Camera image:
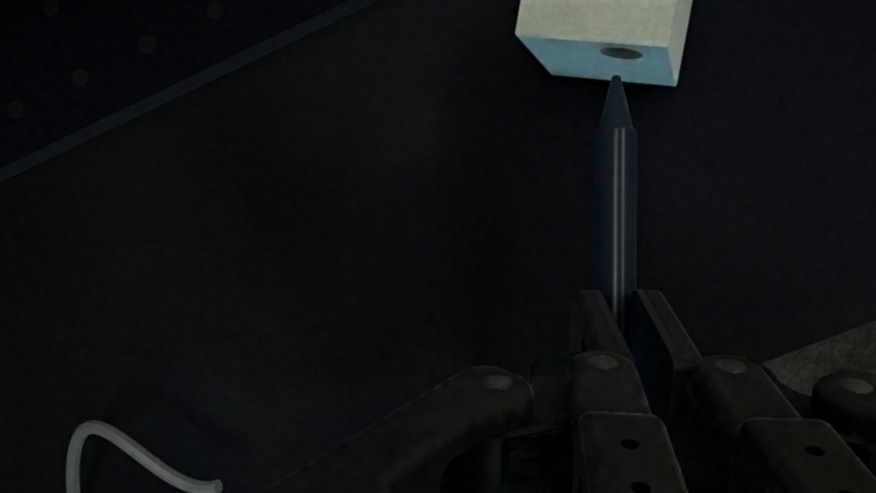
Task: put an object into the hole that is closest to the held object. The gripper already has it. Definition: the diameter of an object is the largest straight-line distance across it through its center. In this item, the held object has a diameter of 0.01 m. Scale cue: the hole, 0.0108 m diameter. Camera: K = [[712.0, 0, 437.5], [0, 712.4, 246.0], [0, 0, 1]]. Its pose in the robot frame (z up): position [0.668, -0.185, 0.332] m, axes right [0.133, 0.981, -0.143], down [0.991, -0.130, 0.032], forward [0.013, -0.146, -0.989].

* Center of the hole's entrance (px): [621, 53]
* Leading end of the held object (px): [616, 76]
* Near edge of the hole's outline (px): [622, 48]
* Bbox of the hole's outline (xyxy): [599, 47, 642, 59]
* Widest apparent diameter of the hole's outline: 43 px
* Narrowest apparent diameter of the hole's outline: 11 px
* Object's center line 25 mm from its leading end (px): [615, 174]
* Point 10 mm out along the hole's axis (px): [613, 92]
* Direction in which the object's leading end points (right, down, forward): [0.04, -0.99, 0.12]
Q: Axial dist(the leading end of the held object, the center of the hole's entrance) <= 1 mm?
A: No
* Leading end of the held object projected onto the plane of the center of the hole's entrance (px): [621, 47]
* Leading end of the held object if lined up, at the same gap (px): [615, 81]
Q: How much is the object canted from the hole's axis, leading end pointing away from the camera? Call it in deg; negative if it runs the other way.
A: +8.3
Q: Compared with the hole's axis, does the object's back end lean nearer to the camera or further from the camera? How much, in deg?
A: Nearer, 8.3°
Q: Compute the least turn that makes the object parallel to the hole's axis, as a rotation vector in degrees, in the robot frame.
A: [3, 8, -9]
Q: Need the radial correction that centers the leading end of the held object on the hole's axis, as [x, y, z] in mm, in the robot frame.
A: [0.2, 0.5, -6.2]
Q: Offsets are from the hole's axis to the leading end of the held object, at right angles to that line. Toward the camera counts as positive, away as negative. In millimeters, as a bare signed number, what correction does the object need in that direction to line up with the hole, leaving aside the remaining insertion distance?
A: -6.3
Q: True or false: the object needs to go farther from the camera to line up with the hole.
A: True
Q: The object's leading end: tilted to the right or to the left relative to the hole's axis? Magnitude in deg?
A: Left, 9.3°
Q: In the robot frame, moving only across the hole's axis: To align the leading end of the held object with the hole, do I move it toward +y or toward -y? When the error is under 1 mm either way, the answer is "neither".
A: neither
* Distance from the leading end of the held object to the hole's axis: 6.3 mm
